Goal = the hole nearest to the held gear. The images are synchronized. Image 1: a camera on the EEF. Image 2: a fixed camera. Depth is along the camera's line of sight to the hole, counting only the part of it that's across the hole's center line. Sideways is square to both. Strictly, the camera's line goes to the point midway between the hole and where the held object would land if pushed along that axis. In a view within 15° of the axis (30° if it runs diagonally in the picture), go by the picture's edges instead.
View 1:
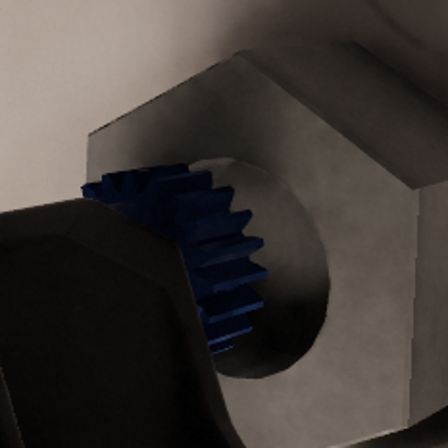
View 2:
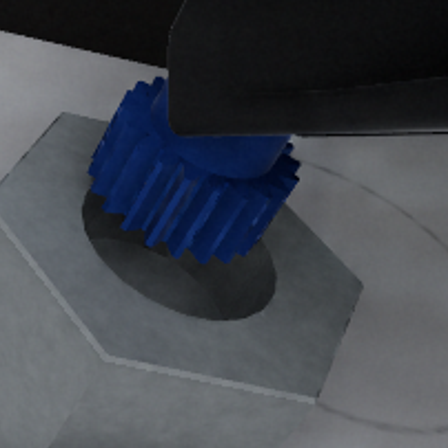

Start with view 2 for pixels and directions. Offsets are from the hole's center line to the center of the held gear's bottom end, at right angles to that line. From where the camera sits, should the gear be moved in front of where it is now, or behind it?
in front

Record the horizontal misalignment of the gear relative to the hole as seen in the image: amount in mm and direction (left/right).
3 mm left

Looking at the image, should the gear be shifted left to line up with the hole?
No
